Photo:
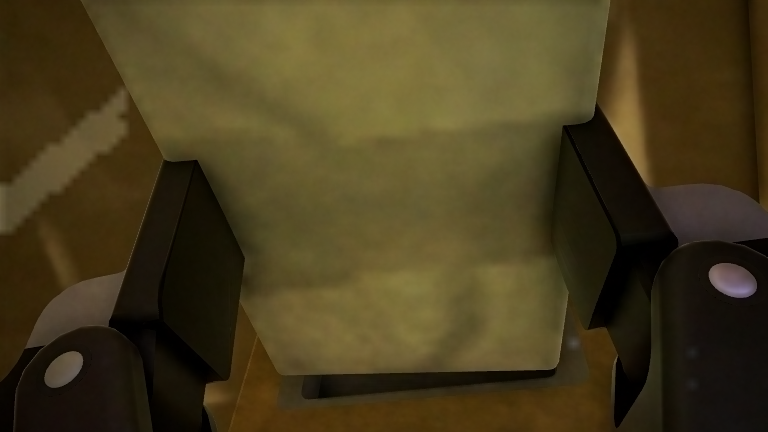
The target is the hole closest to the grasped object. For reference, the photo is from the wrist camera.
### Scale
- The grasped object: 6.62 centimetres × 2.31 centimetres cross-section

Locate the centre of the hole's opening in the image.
(421, 347)

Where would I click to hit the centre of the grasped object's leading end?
(413, 335)

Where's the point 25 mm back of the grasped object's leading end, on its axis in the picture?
(400, 267)

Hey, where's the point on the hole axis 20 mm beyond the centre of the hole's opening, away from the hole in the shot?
(402, 302)

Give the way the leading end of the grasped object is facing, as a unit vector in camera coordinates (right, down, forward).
[0.15, 0.75, 0.64]

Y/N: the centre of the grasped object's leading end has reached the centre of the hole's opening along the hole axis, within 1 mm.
no

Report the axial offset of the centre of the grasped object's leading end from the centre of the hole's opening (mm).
11.9

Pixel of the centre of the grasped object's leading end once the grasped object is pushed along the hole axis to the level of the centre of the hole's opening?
(424, 361)

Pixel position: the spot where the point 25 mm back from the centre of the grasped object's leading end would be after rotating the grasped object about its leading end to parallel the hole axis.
(385, 270)

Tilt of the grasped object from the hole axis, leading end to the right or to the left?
left

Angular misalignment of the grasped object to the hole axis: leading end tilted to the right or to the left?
left

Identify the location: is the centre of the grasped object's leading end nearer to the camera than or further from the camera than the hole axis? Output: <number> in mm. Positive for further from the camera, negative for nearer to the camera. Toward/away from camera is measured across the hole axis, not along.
-4.2

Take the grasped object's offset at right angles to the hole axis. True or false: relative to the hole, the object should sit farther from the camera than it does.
True

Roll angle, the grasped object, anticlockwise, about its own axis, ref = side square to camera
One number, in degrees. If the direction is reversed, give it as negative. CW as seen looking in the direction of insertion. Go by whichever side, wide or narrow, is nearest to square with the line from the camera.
-10

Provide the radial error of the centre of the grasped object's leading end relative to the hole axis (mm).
4.3
